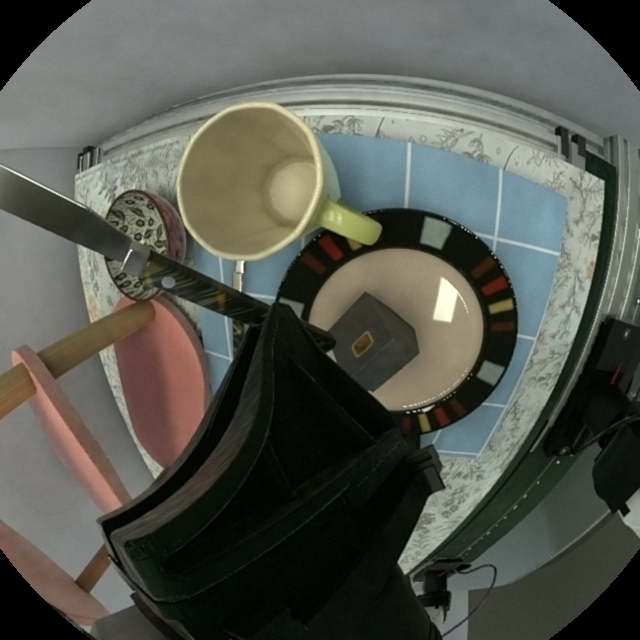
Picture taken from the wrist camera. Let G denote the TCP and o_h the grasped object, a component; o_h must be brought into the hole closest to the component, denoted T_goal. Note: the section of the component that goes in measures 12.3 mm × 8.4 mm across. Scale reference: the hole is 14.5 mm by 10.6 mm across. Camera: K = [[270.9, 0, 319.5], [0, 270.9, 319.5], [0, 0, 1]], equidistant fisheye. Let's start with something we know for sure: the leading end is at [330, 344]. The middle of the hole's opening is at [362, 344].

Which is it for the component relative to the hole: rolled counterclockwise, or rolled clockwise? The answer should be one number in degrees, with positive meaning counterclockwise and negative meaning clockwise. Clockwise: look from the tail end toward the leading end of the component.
-0.1
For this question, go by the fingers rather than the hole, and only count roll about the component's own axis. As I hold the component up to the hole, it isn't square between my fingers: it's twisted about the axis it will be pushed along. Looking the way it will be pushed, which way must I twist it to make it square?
Clockwise
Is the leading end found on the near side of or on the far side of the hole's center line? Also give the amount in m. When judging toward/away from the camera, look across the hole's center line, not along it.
0.0033 m to the near side
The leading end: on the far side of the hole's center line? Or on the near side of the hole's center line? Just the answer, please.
Near side
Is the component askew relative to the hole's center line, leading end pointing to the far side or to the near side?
Far side
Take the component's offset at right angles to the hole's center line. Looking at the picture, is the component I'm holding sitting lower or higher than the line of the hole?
lower
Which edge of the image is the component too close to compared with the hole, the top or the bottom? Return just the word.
bottom
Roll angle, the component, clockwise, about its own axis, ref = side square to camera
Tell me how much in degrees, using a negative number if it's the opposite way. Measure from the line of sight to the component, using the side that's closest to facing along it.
+33.8
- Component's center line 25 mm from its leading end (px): [304, 333]
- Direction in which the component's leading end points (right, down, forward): [0.62, 0.31, 0.72]
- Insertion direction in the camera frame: [0.75, 0.36, 0.55]
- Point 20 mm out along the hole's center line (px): [342, 335]
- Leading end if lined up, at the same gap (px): [333, 330]
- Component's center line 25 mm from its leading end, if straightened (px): [299, 331]
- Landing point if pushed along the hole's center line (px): [360, 357]
